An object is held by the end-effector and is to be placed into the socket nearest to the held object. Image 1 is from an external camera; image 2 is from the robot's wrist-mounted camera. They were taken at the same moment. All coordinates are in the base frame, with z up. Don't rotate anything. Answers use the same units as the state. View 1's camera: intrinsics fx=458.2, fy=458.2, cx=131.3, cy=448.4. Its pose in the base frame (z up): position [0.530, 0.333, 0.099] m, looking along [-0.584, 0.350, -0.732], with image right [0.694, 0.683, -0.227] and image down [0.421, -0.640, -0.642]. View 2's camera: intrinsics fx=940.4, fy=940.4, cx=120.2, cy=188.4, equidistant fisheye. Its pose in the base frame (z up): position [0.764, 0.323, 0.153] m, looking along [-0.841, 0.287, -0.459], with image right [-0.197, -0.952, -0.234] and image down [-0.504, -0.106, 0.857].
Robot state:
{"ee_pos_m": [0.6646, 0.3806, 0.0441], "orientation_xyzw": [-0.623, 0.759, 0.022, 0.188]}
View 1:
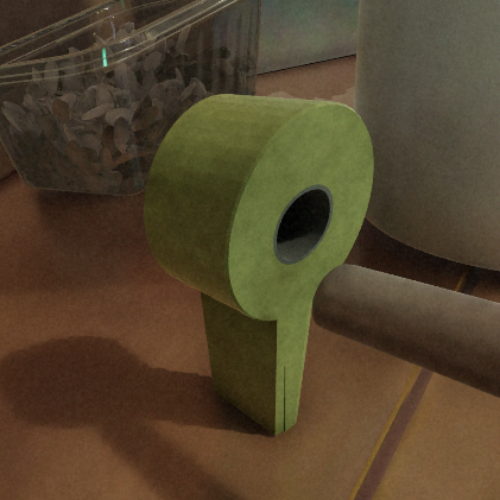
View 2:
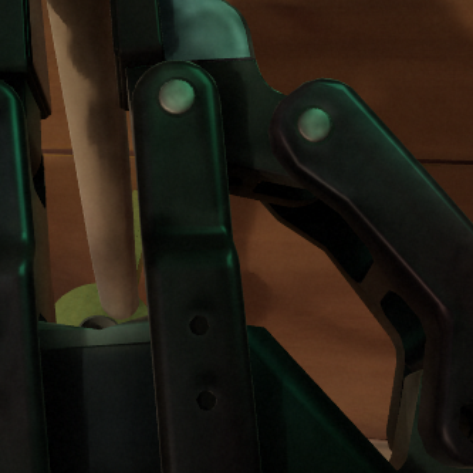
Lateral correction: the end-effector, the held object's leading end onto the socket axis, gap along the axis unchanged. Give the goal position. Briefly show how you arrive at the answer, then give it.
Now at [0.6646, 0.3806, 0.0441]
Move by [0.0011, 0.0049, 0.0078]
x: 0.6646 + 0.0011 = 0.6657
y: 0.3806 + 0.0049 = 0.3855
z: 0.0441 + 0.0078 = 0.0519
So: [0.6657, 0.3855, 0.0519]
